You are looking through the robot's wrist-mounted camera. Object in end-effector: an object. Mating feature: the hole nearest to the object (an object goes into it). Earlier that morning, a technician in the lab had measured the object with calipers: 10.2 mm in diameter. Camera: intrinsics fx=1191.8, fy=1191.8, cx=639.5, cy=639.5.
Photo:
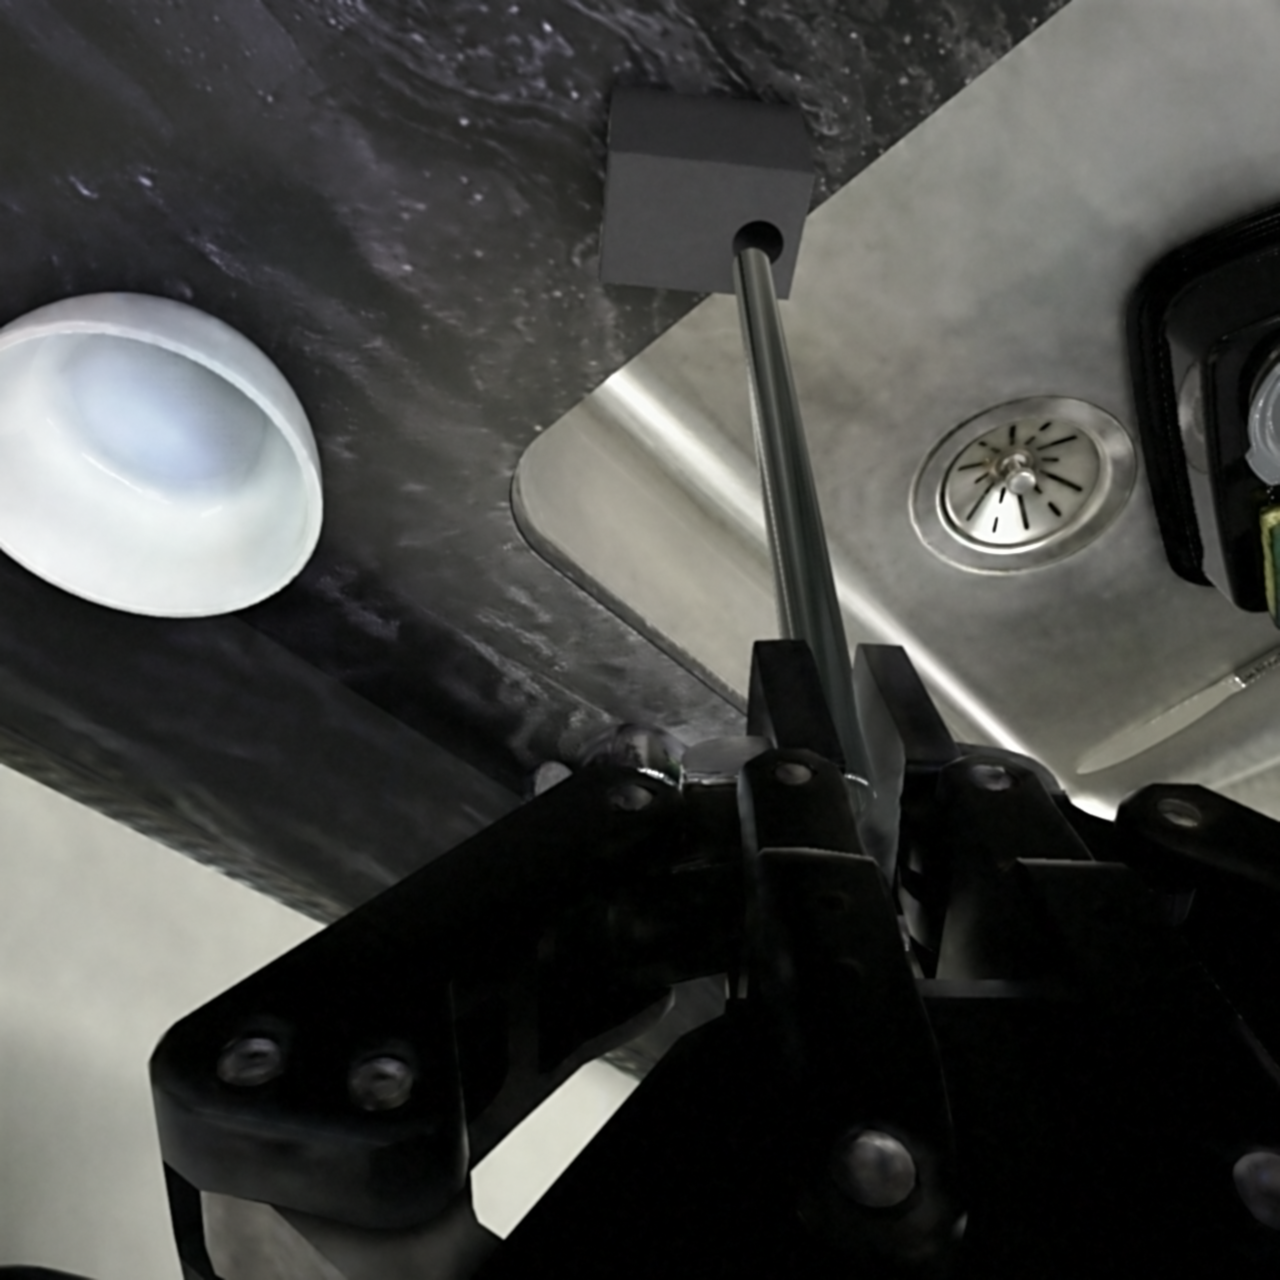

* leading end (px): (751, 266)
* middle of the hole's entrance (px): (757, 245)
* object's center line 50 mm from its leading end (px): (762, 336)
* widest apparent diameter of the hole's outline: 53 px
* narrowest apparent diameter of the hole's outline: 48 px
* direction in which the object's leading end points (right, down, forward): [0.02, -0.59, 0.81]
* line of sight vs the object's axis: 19 degrees
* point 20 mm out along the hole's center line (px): (762, 280)
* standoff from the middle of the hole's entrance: 6 mm
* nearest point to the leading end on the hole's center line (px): (759, 256)
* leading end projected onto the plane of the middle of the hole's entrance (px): (749, 255)
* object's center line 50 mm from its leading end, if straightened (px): (763, 363)

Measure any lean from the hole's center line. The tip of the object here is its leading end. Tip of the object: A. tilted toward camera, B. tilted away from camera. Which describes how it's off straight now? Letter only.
B

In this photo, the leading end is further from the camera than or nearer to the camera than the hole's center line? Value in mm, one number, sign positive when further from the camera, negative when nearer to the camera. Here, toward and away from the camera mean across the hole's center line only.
3

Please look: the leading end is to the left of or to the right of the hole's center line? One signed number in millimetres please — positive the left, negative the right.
3

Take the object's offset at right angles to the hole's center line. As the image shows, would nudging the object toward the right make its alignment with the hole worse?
No
